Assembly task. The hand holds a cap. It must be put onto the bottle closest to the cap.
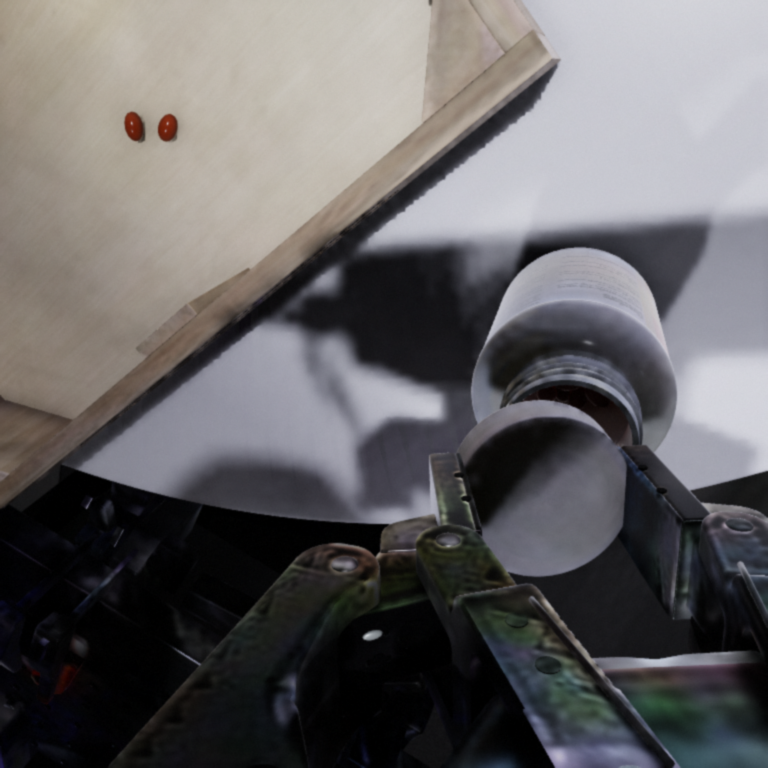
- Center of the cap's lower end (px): (533, 479)
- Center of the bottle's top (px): (567, 442)
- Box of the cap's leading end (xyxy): [449, 399, 616, 554]
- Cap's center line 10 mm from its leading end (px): (543, 498)
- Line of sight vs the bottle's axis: 28°
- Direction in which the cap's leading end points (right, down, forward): [-0.02, -0.29, 0.96]
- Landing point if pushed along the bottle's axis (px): (537, 452)
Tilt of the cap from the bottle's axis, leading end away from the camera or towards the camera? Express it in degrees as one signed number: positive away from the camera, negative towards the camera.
8
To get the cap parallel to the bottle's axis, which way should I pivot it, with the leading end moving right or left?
Right
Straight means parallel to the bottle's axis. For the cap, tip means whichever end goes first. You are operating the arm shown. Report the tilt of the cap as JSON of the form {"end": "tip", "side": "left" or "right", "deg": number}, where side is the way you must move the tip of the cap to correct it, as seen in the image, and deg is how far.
{"end": "tip", "side": "right", "deg": 16}
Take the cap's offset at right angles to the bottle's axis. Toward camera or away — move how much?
4.1 mm toward the camera.
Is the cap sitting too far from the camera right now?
Yes
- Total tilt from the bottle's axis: 18°
